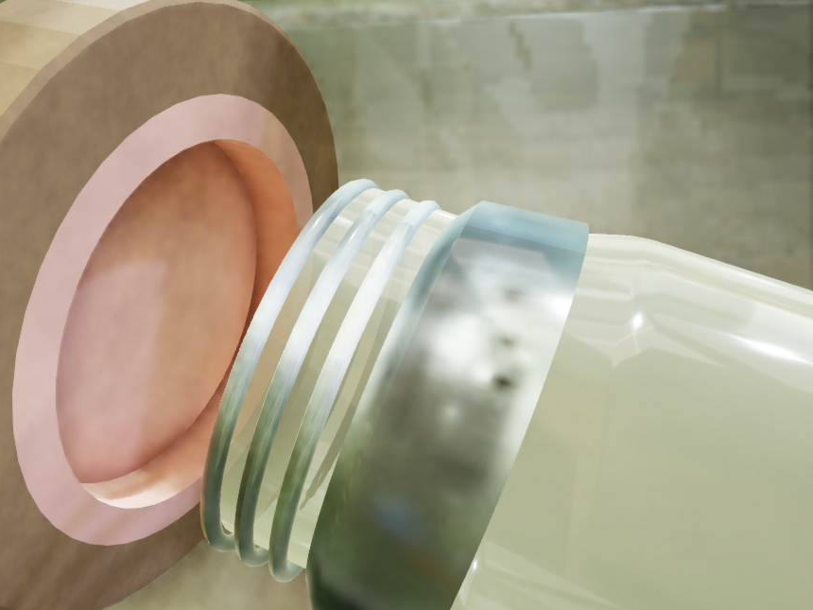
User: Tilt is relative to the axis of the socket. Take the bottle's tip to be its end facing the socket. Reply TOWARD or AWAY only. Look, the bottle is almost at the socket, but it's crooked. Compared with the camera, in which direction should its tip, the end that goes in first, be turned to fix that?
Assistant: AWAY
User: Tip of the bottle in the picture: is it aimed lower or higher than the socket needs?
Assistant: higher
